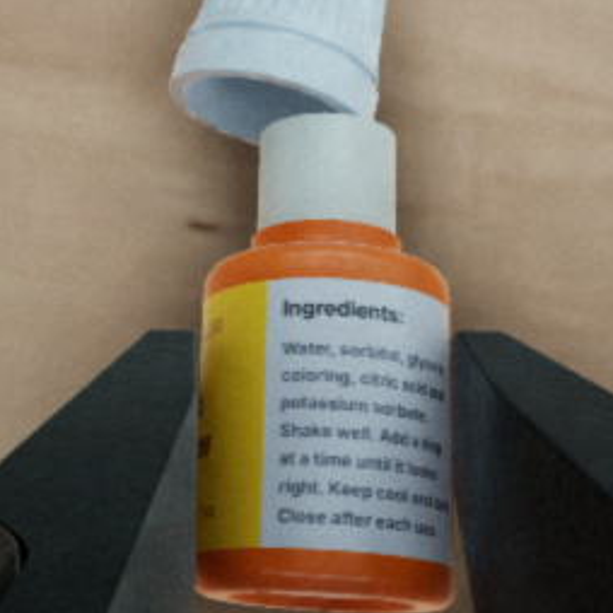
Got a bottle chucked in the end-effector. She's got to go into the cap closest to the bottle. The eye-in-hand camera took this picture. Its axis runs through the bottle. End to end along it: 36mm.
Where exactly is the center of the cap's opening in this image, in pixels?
(267, 114)
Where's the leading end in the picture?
(327, 139)
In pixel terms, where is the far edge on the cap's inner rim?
(261, 142)
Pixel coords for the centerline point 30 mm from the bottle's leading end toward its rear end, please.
(322, 517)
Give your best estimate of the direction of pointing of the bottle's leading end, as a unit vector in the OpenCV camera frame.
[0.07, -0.93, 0.36]
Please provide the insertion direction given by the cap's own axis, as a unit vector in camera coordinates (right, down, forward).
[0.27, -0.92, 0.30]
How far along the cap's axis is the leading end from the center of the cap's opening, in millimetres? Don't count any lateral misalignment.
1.7 mm
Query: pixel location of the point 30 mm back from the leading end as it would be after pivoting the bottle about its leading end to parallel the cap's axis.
(236, 505)
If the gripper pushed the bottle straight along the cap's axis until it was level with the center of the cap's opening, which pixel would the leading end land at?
(331, 119)
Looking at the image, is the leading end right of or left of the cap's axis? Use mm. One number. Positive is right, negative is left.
5.2
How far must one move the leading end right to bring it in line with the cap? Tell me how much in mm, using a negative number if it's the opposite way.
-5.2
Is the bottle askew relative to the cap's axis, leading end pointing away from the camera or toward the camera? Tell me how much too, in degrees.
away, 3°
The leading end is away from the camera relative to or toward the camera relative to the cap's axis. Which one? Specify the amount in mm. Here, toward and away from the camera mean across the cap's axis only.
toward, 2.4 mm
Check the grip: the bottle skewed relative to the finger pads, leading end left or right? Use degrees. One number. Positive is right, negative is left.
3
